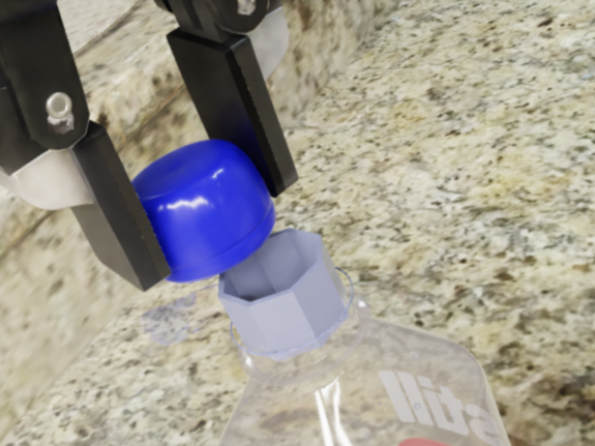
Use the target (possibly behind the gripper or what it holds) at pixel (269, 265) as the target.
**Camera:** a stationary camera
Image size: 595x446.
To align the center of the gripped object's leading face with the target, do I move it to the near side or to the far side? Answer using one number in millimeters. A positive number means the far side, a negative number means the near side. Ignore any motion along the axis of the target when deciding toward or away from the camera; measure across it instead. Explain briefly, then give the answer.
Lower end at (217, 243), target at (269, 265)
Gap along the axis ≈ 4.0 mm
Pushed straight on, it lands at (224, 256)
Its miss has a component of 28.5 px to the far side
Scale that way ≈ 2.3 px/mm
Offset = 28.5 / 2.3 = 12.4 mm
Answer: -12.4

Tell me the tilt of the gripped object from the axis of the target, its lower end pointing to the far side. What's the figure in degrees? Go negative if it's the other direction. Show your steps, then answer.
If it were straight, the gripped object would be seen about 60° from end-on
It's seen about 65° from end-on
Its top leans 65 - 60 = 5° to the far side, so its lower end points to the near side
Answer: -5
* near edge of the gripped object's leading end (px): (230, 271)
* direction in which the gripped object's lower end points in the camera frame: [0.37, 0.78, 0.51]
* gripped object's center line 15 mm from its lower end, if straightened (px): (188, 191)
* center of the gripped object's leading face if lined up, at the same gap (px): (262, 251)
